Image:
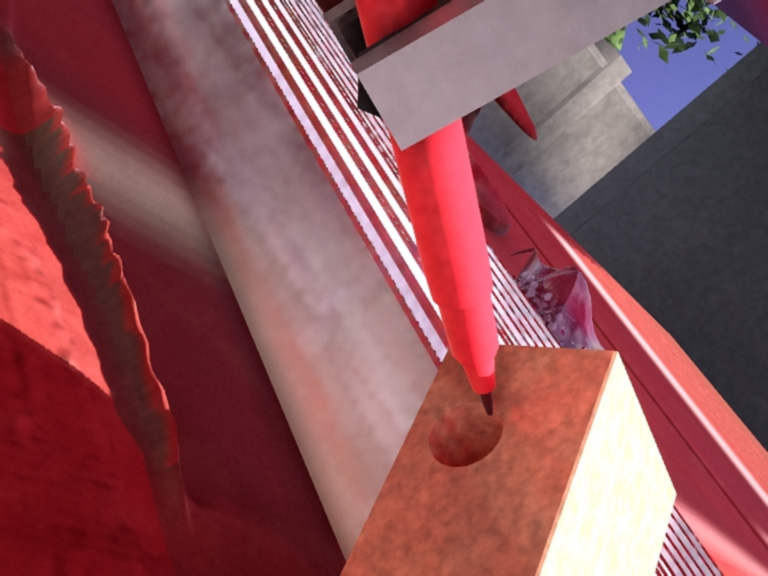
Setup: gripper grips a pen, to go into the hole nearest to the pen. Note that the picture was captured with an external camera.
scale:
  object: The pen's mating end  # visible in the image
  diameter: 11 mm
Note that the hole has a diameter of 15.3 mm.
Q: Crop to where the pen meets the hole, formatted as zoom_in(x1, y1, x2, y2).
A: zoom_in(340, 230, 630, 520)
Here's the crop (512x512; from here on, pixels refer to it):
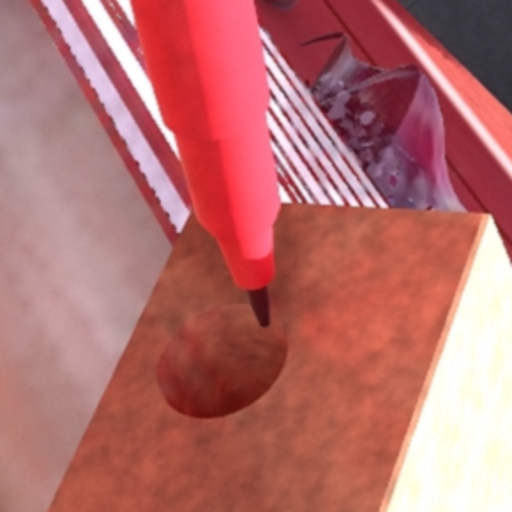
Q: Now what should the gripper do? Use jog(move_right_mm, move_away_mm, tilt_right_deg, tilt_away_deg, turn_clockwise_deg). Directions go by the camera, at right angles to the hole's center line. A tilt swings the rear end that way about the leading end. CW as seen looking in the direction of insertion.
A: jog(-6.0, 0.3, -12, 1, 0)
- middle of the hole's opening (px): (221, 359)
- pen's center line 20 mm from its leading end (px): (235, 191)
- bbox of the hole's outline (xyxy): [157, 303, 287, 418]
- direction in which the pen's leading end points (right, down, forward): [0.22, 0.77, 0.60]
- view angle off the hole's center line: 42.9°
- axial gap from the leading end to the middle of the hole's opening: 1.2 mm
